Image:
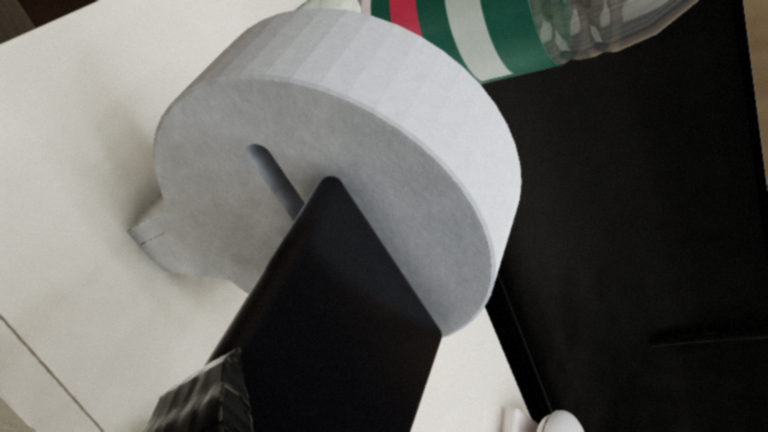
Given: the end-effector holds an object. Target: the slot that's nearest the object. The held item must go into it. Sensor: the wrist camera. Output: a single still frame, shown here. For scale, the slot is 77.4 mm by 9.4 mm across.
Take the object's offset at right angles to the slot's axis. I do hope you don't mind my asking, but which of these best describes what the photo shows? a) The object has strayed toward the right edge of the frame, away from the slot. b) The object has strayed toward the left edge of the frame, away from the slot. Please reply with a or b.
a
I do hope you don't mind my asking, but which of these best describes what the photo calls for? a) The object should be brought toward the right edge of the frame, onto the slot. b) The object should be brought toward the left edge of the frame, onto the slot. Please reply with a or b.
b
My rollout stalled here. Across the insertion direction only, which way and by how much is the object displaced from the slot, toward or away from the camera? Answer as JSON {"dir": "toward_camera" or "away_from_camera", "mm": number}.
{"dir": "toward_camera", "mm": 9.9}
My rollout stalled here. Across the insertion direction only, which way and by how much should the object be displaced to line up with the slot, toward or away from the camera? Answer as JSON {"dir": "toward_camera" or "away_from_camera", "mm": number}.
{"dir": "away_from_camera", "mm": 9.9}
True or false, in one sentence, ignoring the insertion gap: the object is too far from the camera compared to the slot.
False, it is not too far from the camera.
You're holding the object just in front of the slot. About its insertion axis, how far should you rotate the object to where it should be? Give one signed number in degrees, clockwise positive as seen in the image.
+2.0°
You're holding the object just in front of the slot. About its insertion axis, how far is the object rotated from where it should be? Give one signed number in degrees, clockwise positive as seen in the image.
-2.0°
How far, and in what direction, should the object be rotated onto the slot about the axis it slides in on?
2.0 degrees clockwise
